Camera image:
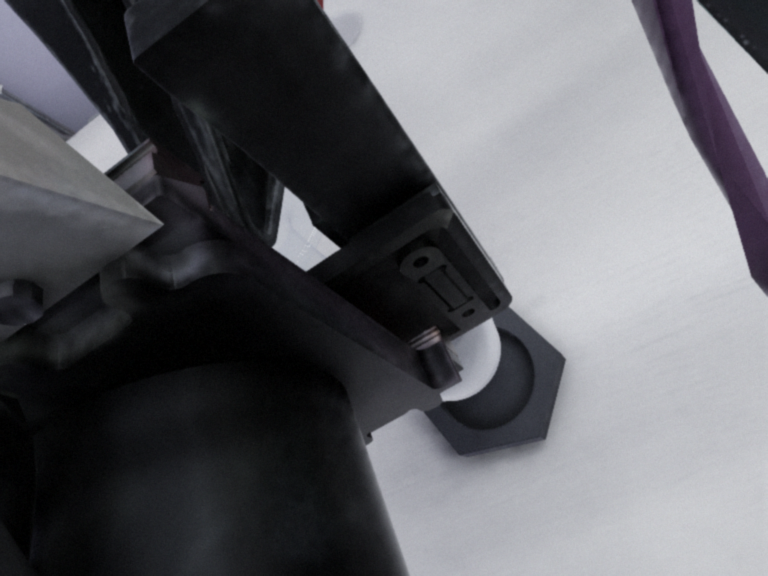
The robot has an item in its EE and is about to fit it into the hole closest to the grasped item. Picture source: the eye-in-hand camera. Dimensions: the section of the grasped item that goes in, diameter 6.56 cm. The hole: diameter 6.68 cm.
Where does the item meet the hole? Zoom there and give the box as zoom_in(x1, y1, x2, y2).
zoom_in(170, 20, 600, 450)
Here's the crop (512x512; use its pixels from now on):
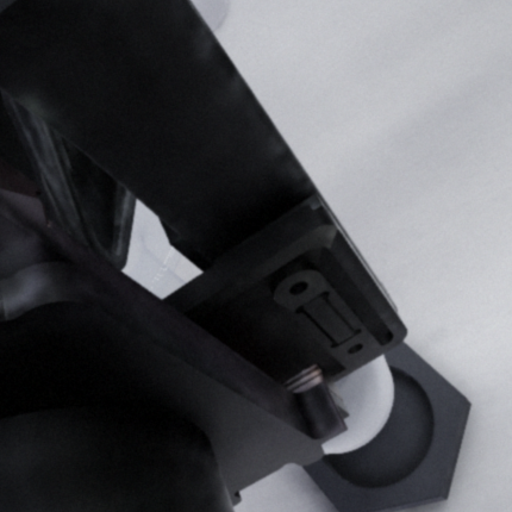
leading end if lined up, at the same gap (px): (361, 417)
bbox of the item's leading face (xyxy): [283, 339, 394, 453]
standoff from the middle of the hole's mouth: 16.3 mm
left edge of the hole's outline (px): (313, 429)
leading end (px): (336, 394)
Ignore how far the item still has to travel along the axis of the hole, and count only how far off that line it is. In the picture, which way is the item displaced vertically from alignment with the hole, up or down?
Up
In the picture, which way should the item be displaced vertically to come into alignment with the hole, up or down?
Down
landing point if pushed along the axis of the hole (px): (347, 401)
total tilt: 0°
